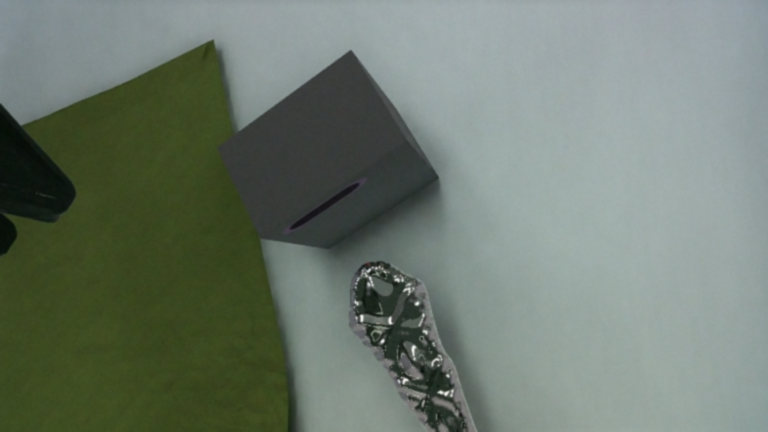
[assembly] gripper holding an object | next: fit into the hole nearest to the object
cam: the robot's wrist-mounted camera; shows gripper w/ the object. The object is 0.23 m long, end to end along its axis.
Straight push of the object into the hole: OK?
Not yet. Shift the object 2.2 mm to the left. Then push it straight in.
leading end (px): (363, 264)
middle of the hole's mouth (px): (324, 206)
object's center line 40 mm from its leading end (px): (432, 388)
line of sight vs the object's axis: 80 degrees
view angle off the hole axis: 70 degrees
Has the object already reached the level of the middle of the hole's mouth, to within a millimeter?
no
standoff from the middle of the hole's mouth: 22.2 mm
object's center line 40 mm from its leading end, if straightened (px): (430, 389)
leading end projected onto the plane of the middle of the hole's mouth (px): (330, 203)
